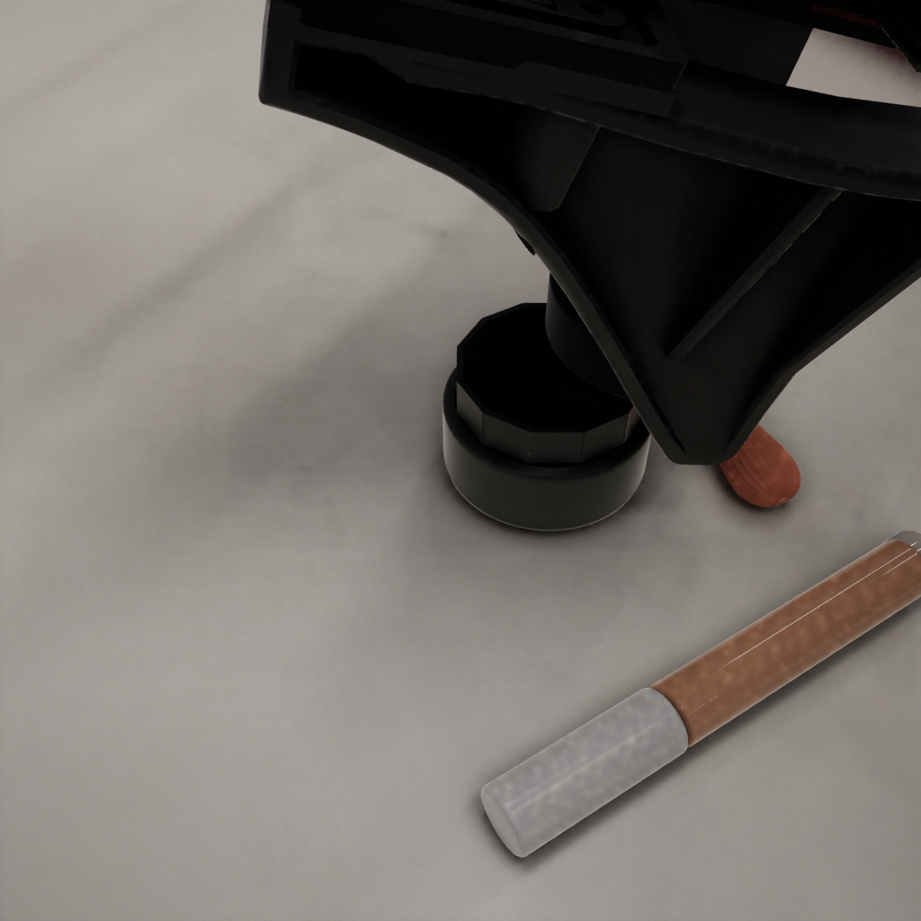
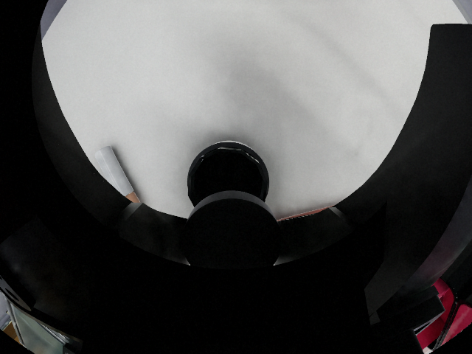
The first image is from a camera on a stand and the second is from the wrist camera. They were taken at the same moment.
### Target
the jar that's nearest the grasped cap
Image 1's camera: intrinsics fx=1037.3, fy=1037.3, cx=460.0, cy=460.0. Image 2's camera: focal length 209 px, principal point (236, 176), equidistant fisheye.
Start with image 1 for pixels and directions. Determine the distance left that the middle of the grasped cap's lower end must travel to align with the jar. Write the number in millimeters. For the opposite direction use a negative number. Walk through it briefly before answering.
Leading end at (657, 329), jar at (552, 363)
Gap along the axis ≈ 5.7 mm
Pushed straight on, it lands at (654, 349)
Its miss has a component of 99.0 px right
Scale that way ≈ 4.72 px/mm
Offset = 99.0 / 4.72 = 21.0 mm
So: 21.0
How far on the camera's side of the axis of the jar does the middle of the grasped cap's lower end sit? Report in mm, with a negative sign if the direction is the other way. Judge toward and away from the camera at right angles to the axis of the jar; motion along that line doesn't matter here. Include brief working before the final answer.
Image 1: leading end at (657, 329), jar at (552, 363)
Image 2: leading end at (231, 233), jar at (227, 189)
Let g be the gap along the axis, d the offset away from image 1's camera, and s the offset to the right in image 1
s ≈ 21.0 mm
In image 1 it looks 8.8 mm out along the axis: 0.74 g + 0.67 d - 0.04 s = 8.8
In image 2 it looks 6.0 mm across the axis (right is positive): 0.99 d - 0.11 s = 6.0
Solving: g = 5.4 mm, d = 8.4 mm
So: -8.4
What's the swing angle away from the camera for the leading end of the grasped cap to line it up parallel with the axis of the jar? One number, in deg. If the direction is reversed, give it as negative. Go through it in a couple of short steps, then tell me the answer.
Leading end at (657, 329)
10 mm back along its center line: (665, 291)
If it were straight, that would be at (664, 292)
The difference has a component of 0.9 px away from the camera
At about 3.06 px/mm, that's 0.9 / 3.06 = 0.3 mm
Its rear end leans asin(0.3 / 10) = 2° that way, so its leading end points towards the camera
So: 2
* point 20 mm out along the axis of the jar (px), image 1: (558, 288)
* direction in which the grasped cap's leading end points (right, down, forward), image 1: [-0.01, 0.69, 0.72]
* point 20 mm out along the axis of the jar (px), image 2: (225, 202)
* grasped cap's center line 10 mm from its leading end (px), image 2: (231, 243)
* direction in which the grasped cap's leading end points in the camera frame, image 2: [-0.02, -0.23, 0.97]
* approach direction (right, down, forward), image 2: [0.00, -0.21, 0.98]
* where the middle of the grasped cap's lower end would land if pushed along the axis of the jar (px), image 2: (232, 229)
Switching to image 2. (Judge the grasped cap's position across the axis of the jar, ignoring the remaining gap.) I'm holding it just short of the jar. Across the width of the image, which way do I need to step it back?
To the left.
